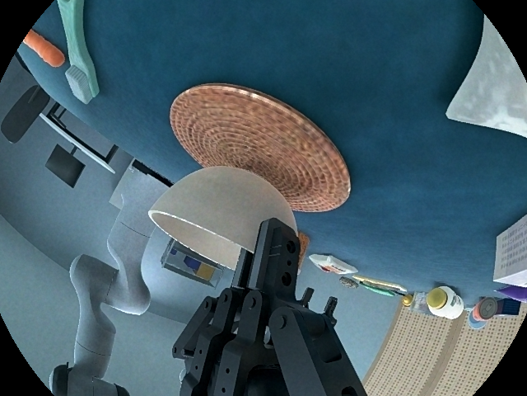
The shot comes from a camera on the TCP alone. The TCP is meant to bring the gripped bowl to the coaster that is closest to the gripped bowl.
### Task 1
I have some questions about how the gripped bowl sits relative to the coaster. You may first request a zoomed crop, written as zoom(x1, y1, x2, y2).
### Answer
zoom(100, 40, 410, 350)
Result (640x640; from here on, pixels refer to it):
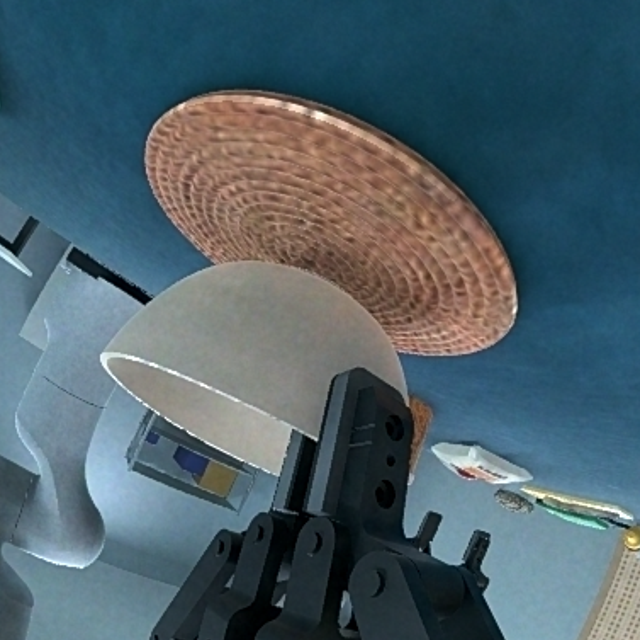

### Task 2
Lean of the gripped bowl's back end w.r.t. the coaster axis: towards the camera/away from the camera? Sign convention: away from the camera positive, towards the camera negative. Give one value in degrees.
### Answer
-12

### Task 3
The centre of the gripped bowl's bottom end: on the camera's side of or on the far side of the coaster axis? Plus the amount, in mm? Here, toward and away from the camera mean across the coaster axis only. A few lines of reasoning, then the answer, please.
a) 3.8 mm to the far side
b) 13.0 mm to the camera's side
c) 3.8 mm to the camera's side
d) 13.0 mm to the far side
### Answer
Leading end at [307, 306], coaster at [311, 264]
Gap along the axis ≈ 12.3 mm
Pushed straight on, it lands at [320, 282]
Its miss has a component of 11.7 px away from the camera
Scale that way ≈ 0.9 px/mm
Offset = 11.7 / 0.9 = 13.0 mm
=> d

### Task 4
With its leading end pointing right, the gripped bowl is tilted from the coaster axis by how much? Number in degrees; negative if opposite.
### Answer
0
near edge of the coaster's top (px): [370, 140]
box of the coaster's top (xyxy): [143, 101, 512, 357]
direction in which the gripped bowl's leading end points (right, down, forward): [0.35, -0.81, 0.48]
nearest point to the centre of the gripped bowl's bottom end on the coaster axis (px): [297, 290]
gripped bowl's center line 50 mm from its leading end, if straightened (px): [254, 414]
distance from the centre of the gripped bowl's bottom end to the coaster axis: 14.6 mm
